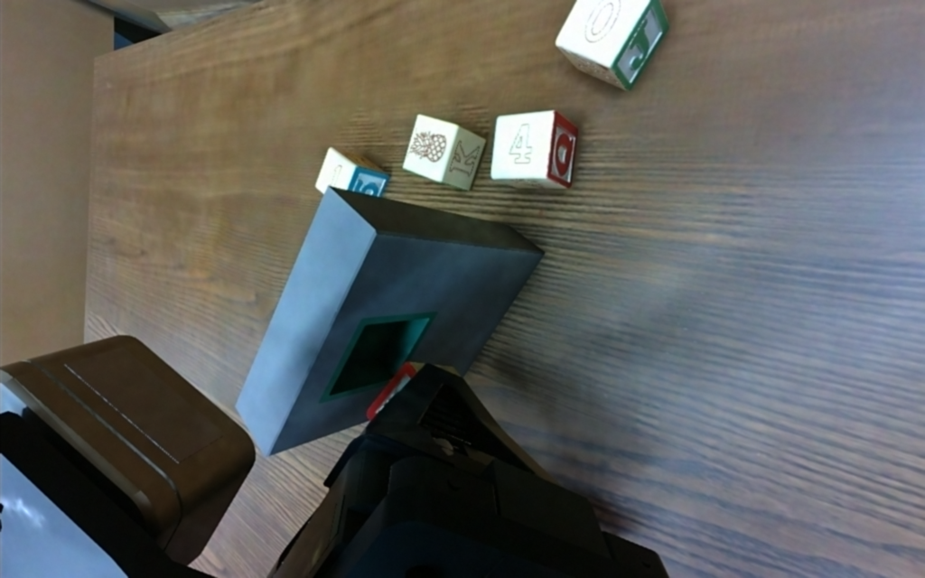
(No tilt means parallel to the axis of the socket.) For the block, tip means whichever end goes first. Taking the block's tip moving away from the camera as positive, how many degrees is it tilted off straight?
6°
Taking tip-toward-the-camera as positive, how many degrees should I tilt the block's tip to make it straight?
6 degrees
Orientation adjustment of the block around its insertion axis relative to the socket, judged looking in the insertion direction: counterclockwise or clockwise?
counterclockwise
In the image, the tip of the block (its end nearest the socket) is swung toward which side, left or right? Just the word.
right
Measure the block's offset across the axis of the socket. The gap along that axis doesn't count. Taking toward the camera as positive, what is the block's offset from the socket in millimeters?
-16.5 mm
